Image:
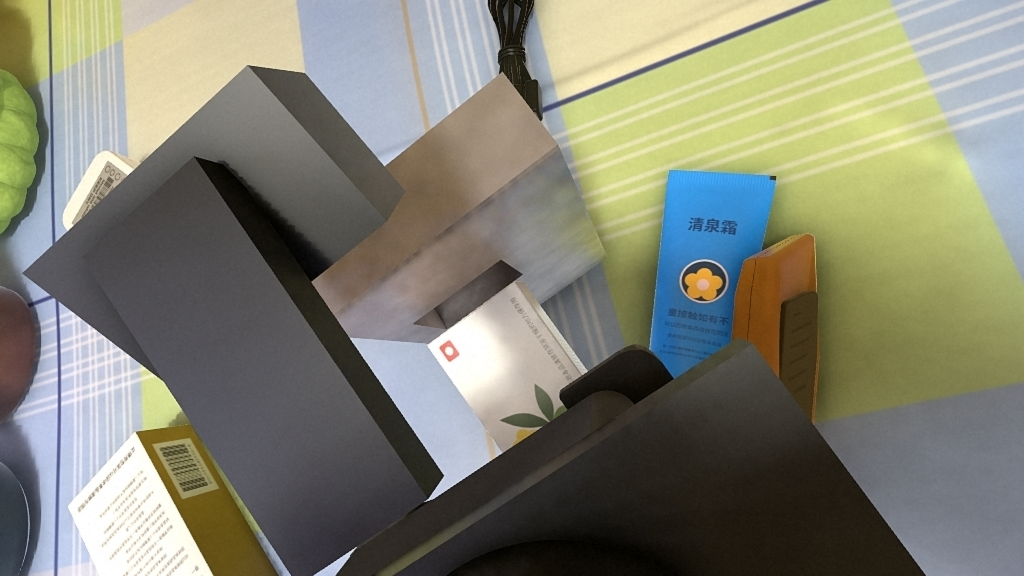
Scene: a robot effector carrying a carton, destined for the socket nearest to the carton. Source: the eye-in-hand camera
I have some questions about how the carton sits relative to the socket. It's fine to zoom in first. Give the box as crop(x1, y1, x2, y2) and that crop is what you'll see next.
crop(350, 160, 600, 410)
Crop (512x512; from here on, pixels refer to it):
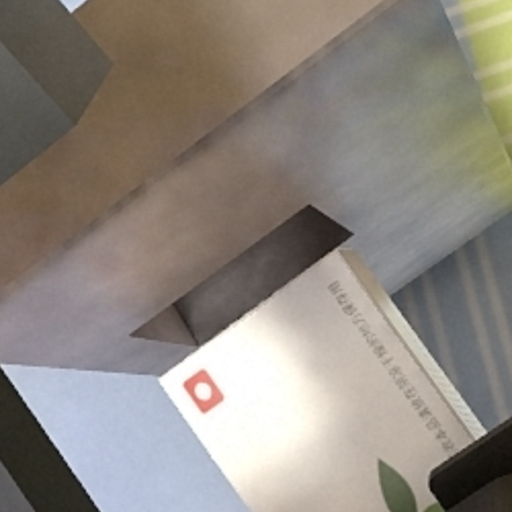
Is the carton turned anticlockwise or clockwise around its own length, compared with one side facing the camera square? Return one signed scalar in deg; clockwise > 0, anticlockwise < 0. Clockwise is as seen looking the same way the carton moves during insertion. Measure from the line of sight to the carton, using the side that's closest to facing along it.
-10.8
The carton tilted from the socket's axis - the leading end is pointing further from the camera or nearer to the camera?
nearer
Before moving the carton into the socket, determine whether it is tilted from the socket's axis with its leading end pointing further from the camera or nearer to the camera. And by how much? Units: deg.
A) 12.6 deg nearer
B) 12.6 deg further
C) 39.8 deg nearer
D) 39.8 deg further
A
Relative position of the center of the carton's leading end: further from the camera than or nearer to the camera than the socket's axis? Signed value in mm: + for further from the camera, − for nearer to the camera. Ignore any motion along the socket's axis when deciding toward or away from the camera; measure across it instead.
0
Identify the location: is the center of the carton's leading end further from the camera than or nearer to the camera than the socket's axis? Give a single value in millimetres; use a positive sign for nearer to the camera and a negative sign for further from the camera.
0
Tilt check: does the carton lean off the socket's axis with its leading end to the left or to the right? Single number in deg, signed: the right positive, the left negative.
-3.9
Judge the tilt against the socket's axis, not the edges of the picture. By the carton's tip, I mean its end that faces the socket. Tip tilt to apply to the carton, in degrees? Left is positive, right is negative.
-3.9°
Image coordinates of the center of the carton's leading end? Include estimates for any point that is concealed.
(261, 308)
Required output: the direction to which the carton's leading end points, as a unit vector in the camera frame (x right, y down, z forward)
[-0.58, -0.81, 0.06]
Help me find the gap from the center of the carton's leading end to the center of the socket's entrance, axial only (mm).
5
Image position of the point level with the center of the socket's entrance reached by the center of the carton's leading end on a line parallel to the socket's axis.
(245, 283)
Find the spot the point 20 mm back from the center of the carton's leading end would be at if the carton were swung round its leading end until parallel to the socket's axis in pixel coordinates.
(322, 407)
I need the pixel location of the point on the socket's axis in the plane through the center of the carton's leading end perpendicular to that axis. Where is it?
(263, 307)
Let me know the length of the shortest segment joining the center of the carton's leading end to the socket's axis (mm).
0
